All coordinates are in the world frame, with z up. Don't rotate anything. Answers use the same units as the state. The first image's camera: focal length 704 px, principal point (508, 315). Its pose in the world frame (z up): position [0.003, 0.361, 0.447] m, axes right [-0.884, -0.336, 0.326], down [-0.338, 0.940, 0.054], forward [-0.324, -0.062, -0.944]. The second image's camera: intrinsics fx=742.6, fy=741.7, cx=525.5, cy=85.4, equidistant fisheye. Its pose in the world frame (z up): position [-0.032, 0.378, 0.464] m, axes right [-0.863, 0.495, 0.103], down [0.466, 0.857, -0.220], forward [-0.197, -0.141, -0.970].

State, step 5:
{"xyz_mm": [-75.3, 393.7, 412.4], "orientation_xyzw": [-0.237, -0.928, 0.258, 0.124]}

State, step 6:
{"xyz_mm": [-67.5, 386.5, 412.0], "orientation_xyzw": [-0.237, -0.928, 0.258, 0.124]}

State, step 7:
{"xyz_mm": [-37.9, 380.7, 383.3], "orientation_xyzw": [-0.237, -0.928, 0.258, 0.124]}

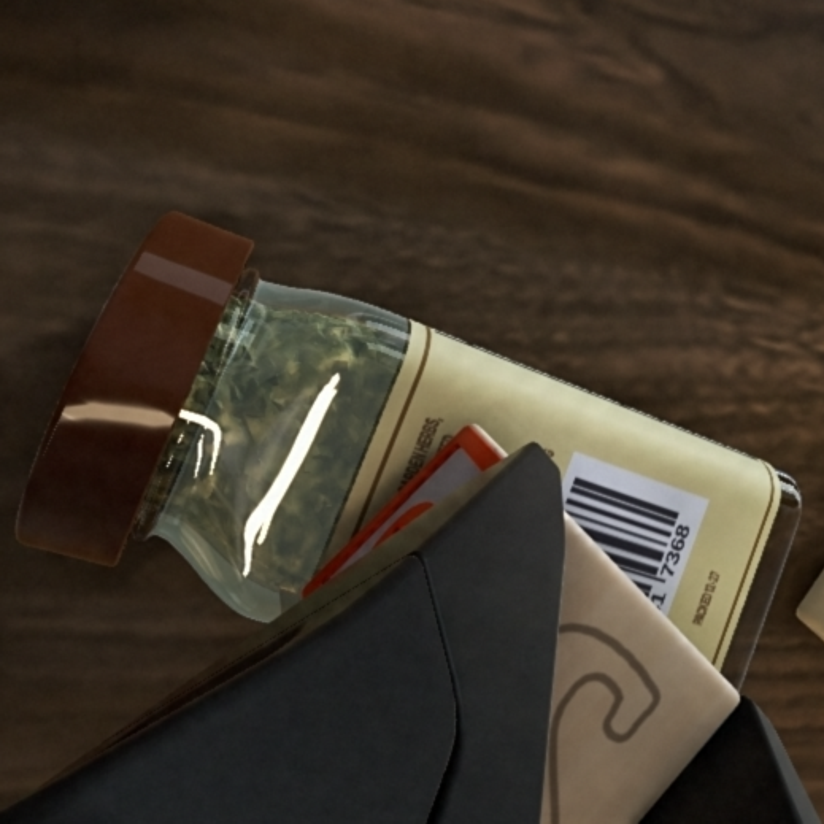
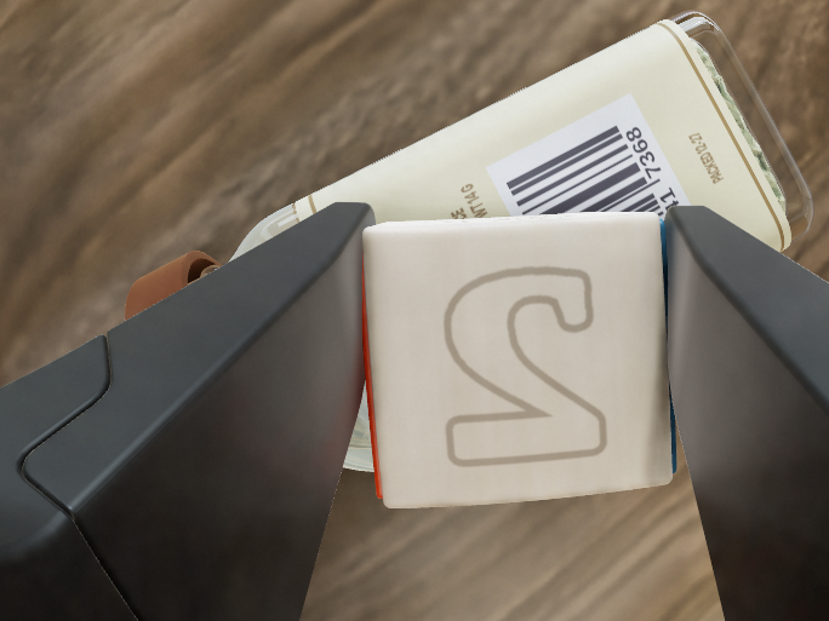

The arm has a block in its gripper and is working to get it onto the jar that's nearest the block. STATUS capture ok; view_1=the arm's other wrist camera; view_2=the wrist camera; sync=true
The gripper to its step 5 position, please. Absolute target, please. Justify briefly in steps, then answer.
Now at [-37.9, 380.7, 383.3]
Move by [-37.4, 13.0, 29.1]
x: -37.9 - 37.4 = -75.3
y: 380.7 + 13.0 = 393.7
z: 383.3 + 29.1 = 412.4
Answer: [-75.3, 393.7, 412.4]

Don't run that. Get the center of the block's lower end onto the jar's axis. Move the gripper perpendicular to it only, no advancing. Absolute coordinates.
[-43.8, 372.7, 383.3]
